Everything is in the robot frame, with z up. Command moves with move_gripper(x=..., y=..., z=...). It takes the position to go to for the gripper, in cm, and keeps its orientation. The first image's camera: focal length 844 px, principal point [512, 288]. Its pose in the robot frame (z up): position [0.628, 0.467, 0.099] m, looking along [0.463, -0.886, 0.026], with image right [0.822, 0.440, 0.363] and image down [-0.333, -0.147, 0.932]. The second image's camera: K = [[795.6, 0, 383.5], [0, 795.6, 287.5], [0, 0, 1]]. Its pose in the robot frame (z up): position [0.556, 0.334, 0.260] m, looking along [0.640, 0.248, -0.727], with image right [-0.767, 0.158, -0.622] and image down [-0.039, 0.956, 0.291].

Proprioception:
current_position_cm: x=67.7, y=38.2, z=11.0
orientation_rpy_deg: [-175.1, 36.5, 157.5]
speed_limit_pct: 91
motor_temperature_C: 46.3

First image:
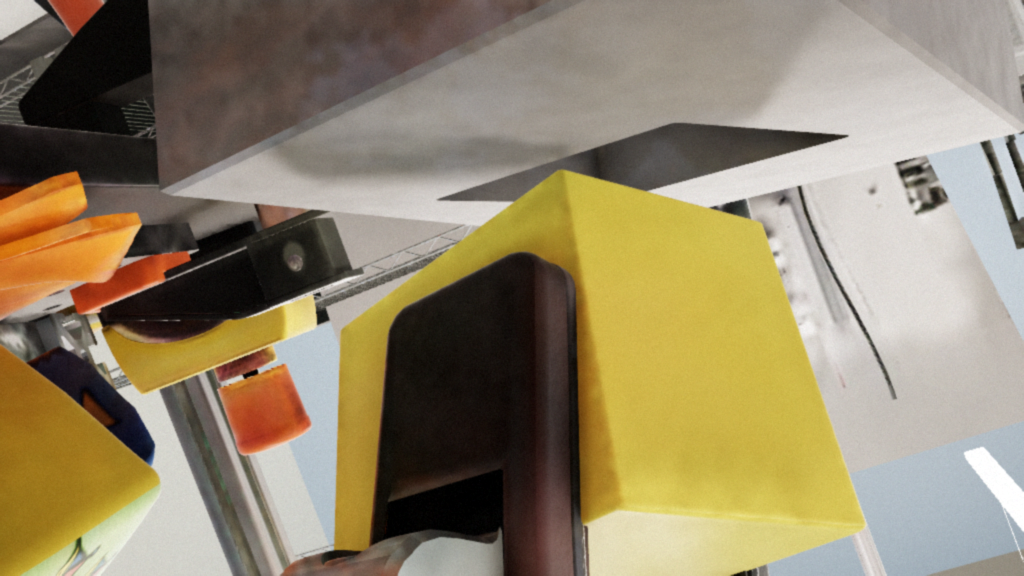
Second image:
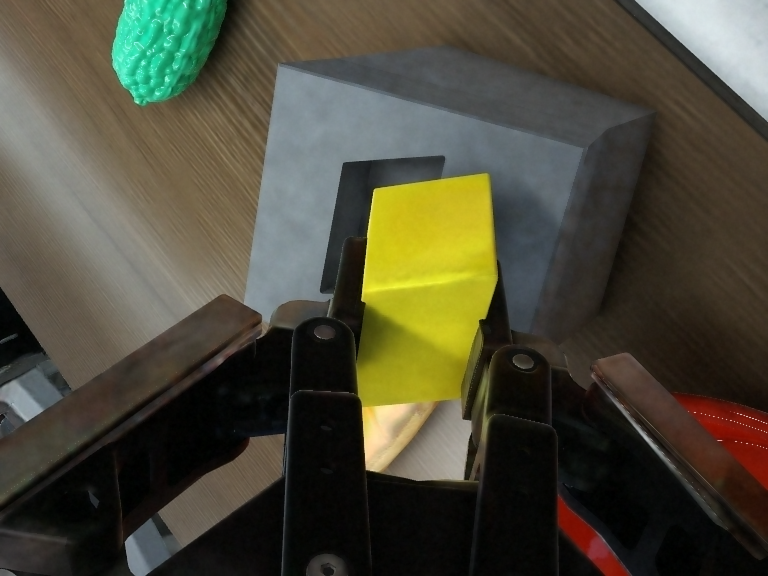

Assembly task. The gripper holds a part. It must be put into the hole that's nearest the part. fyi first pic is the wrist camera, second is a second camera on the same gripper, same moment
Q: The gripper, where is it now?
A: x=67.7, y=38.2, z=11.0
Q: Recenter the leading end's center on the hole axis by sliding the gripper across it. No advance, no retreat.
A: move_gripper(x=69.3, y=38.0, z=11.5)
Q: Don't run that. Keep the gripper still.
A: move_gripper(x=67.7, y=38.2, z=11.0)
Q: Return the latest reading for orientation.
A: [-175.1, 36.5, 157.5]
